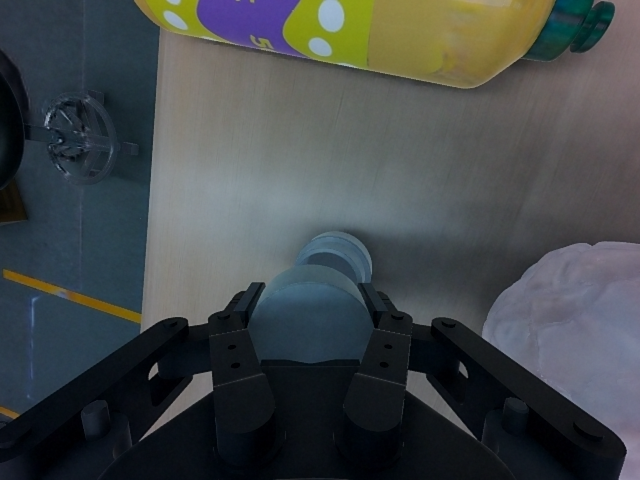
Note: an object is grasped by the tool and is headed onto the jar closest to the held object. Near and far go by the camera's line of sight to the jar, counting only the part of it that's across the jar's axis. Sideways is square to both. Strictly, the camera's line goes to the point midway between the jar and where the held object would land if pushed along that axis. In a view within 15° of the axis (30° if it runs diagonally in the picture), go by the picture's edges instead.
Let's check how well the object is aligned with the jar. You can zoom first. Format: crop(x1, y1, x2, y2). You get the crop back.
crop(190, 150, 420, 380)
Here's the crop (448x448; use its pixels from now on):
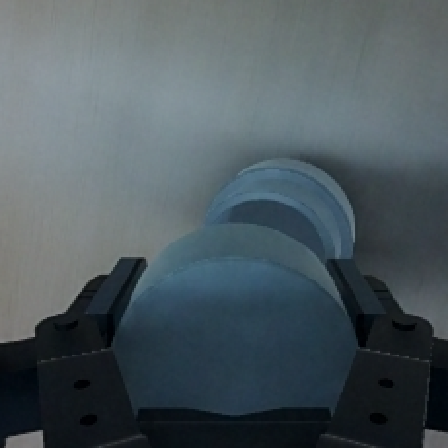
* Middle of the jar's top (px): [263, 260]
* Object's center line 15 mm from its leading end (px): [235, 356]
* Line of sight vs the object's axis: 28°
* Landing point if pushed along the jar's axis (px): [262, 277]
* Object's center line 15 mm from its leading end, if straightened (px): [219, 354]
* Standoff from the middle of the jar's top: 32.3 mm
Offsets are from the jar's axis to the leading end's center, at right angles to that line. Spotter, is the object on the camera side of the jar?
No
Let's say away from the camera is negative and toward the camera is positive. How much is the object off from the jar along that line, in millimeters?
-5.2 mm
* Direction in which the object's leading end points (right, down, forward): [-0.02, -0.21, 0.98]
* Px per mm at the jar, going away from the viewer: 3.0
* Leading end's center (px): [236, 324]
